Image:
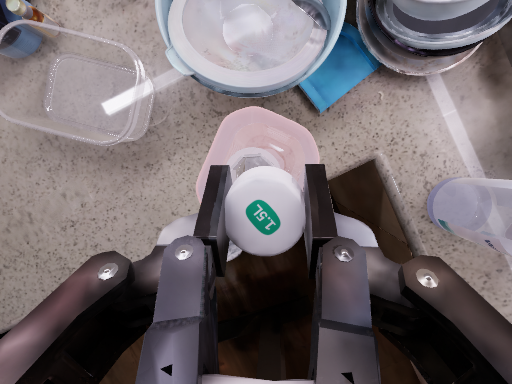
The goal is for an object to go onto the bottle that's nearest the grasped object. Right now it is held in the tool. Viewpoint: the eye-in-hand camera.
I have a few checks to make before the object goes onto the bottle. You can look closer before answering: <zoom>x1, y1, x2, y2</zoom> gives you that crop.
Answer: <zoom>170, 130, 320, 280</zoom>
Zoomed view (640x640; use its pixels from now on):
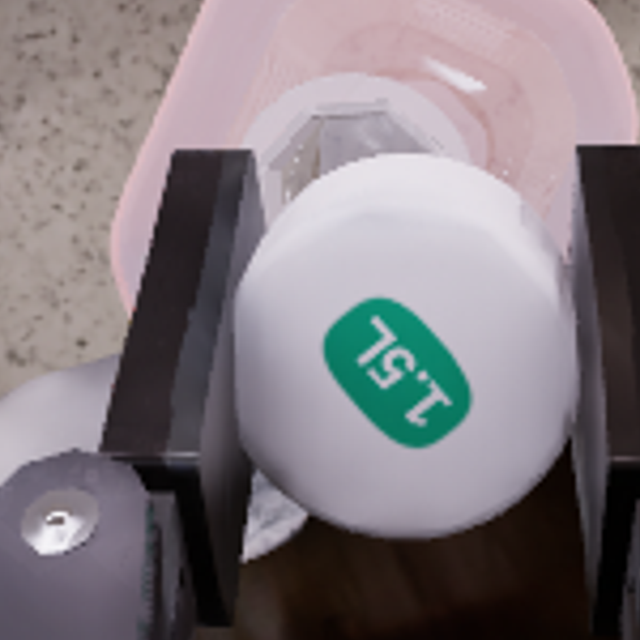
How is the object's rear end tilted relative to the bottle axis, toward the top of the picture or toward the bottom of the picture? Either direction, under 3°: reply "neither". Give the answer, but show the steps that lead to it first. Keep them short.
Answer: Leading end at [410, 312]
20 mm back along its center line: [400, 372]
If it were straight, that would be at [406, 344]
The difference has a component of 28.3 px toward the bottom of the picture
At about 12.07 px/mm, that's 28.3 / 12.07 = 2.3 mm
Its rear end leans asin(2.3 / 20) = 7° that way, so its leading end points toward the top of the picture
Answer: Down
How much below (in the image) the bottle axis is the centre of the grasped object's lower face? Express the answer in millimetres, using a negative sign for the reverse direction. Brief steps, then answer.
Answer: Leading end at [410, 312], bottle at [353, 202]
Gap along the axis ≈ 28.5 mm
Pushed straight on, it lands at [413, 280]
Its miss has a component of 78.4 px toward the bottom of the picture
Scale that way ≈ 8.36 px/mm
Offset = 78.4 / 8.36 = 9.4 mm
Answer: 9.4
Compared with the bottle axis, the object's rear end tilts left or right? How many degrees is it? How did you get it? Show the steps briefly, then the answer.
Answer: Leading end at [410, 312]
20 mm back along its center line: [400, 372]
If it were straight, that would be at [406, 344]
The difference has a component of 6.4 px left
At about 12.21 px/mm, that's 6.4 / 12.21 = 0.5 mm
Its rear end leans asin(0.5 / 20) = 1° that way, so its leading end points right
Answer: 1° left
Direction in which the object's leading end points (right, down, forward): [0.07, -0.21, 0.97]
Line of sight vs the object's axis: 14°
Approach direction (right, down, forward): [0.05, -0.09, 0.99]
